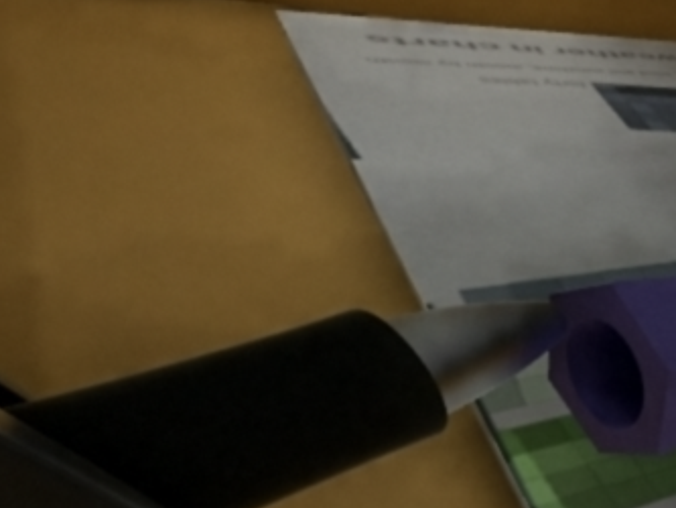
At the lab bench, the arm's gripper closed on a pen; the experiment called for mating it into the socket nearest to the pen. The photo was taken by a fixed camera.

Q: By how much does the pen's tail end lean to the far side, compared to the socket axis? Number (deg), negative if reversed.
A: 1.5
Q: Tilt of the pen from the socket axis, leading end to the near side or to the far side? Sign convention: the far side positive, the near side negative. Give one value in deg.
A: -1.5
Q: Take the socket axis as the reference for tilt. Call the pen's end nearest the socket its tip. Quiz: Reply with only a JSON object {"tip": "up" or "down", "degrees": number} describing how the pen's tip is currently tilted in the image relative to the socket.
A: {"tip": "up", "degrees": 10.9}
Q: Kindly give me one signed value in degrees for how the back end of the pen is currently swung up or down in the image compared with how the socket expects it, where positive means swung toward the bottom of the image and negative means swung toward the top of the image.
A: +10.9°
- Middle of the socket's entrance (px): (604, 375)
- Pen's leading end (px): (556, 317)
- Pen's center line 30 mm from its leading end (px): (223, 437)
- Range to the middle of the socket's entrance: 8.3 cm
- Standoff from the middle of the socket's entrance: 3.3 mm
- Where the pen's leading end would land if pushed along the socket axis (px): (583, 314)
